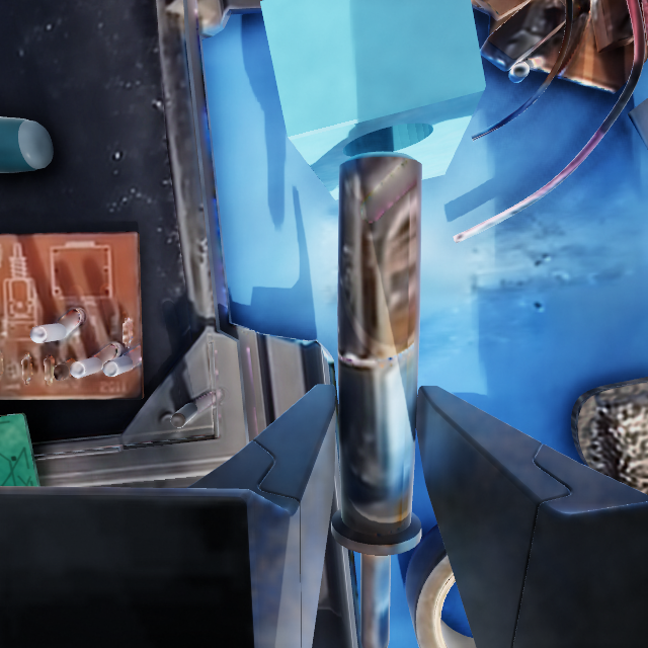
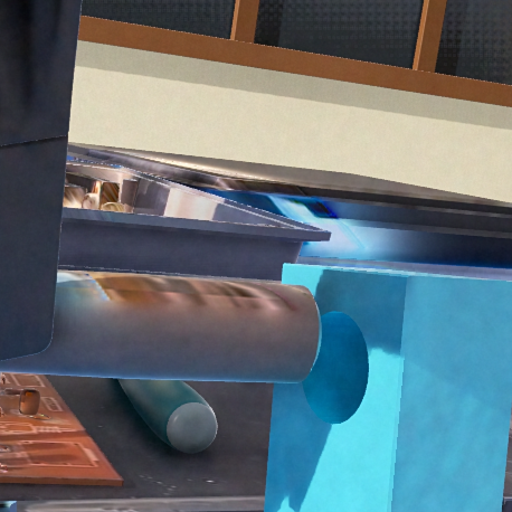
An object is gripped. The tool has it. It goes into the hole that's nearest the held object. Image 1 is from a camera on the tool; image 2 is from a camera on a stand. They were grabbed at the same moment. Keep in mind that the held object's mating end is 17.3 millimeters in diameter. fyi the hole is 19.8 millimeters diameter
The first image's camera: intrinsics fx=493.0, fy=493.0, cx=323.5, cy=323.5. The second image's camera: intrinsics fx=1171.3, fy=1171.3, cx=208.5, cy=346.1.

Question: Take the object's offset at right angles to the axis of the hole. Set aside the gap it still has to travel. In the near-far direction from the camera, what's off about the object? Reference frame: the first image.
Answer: It's too near the camera.
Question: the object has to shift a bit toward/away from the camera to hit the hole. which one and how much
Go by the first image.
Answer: away, 5.6 mm
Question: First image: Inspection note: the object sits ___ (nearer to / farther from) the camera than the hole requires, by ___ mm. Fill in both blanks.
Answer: Nearer to, 5.6 mm
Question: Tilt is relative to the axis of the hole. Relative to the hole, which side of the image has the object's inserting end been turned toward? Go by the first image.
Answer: Right
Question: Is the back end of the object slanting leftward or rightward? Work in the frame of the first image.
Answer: It slants leftward.
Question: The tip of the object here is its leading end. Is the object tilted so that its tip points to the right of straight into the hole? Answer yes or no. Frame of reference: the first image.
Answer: yes
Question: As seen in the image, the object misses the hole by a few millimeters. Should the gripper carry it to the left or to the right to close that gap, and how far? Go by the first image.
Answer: To the right, 2.2 mm
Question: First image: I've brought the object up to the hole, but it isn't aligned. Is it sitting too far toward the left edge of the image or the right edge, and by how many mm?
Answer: The left edge, 2.2 mm
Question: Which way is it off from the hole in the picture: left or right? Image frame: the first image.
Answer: Left
